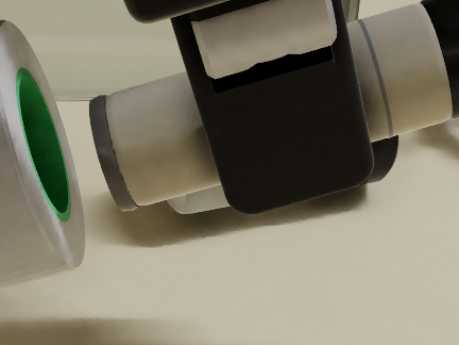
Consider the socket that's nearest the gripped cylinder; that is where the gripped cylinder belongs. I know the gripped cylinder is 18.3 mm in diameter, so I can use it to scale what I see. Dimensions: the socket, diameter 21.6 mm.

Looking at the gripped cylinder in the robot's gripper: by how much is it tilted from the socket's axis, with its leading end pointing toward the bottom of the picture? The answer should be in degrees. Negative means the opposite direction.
1

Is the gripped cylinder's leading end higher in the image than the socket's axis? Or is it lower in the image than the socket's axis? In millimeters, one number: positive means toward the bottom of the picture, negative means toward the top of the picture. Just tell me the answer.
4.1

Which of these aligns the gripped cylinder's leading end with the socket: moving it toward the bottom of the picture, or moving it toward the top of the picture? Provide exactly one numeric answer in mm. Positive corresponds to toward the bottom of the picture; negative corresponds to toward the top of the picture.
-4.1

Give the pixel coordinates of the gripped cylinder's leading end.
(106, 155)

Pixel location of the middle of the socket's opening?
(44, 145)

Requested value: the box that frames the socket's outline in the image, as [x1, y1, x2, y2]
[19, 76, 68, 213]

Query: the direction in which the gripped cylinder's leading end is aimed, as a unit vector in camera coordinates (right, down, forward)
[-0.96, 0.26, 0.13]

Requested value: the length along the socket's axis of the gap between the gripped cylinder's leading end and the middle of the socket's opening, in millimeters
8.5

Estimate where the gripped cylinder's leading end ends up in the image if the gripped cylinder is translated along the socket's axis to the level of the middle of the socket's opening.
(54, 170)

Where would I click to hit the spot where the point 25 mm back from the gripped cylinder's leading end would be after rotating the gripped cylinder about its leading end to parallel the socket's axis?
(264, 111)
